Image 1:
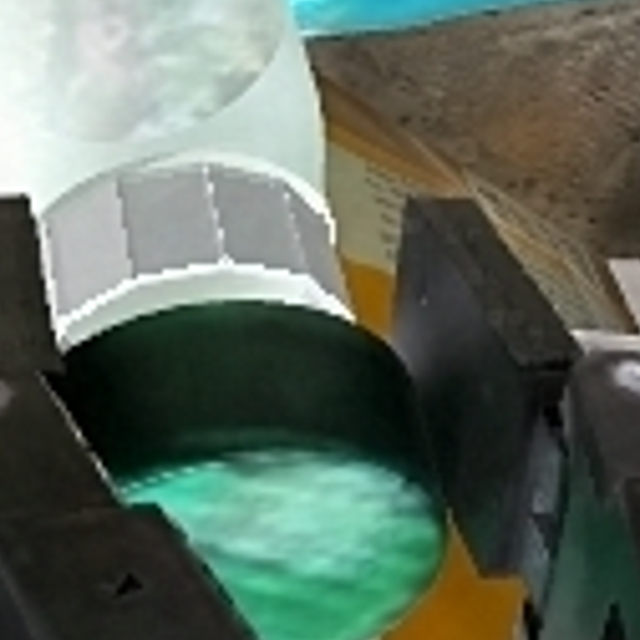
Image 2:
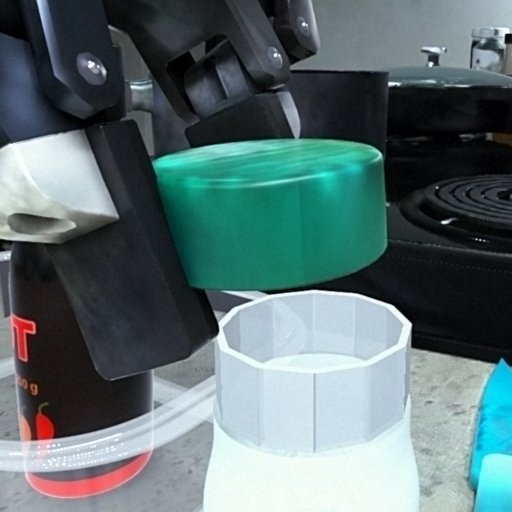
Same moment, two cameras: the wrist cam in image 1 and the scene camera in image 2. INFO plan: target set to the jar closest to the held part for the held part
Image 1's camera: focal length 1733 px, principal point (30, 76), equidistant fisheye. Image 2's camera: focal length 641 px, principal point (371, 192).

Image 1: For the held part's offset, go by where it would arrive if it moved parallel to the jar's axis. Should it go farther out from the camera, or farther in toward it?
Farther out from the camera, 8 mm.
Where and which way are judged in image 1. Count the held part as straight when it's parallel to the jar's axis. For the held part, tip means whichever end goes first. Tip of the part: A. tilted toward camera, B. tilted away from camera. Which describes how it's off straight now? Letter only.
B
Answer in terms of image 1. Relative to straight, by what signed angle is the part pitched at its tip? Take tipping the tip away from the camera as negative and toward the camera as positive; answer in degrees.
-3.0°
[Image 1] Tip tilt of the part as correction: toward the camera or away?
As correction, the tip should be tilted 3.0° toward the camera.
